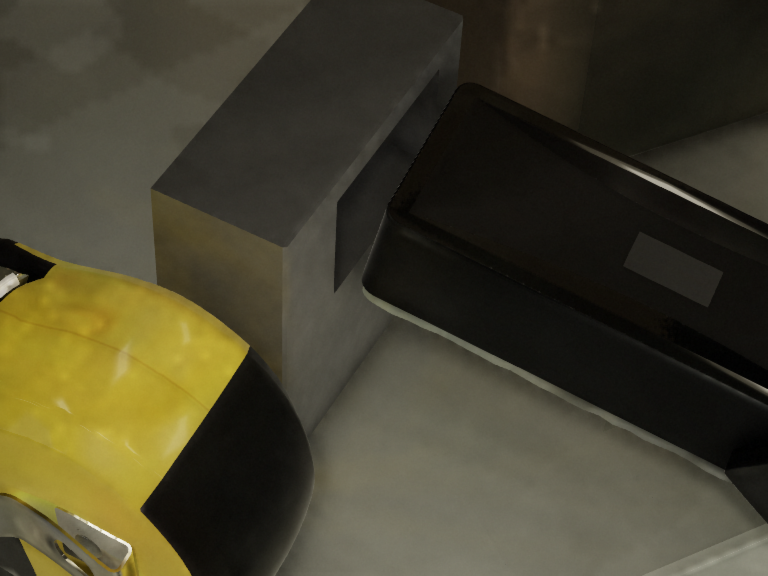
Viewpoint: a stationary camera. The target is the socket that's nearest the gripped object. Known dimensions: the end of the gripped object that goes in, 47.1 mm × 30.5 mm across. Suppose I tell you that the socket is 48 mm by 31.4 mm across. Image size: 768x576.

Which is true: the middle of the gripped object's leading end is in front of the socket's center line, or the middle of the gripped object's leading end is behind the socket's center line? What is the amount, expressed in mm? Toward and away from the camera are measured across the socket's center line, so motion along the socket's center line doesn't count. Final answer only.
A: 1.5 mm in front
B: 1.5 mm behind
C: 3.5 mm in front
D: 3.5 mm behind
C

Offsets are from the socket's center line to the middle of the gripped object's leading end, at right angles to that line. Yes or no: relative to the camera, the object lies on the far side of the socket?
No

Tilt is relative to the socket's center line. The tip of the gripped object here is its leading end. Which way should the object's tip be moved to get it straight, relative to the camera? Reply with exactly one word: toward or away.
away

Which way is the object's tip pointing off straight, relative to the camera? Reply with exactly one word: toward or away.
toward

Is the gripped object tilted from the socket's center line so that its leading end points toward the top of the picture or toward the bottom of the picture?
Up

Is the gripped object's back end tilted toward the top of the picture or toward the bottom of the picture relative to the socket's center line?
Down

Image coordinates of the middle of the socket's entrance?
(386, 181)

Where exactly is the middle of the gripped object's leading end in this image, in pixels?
(407, 184)

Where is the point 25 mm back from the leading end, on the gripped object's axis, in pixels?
(507, 233)

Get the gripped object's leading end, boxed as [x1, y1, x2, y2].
[353, 78, 460, 291]

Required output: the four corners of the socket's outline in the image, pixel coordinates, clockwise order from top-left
(439, 68), (431, 161), (333, 294), (336, 202)

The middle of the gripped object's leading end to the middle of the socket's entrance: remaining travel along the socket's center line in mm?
5.9 mm

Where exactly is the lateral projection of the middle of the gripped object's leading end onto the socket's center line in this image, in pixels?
(409, 190)

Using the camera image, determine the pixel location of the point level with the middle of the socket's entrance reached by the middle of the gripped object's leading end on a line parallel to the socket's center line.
(384, 174)
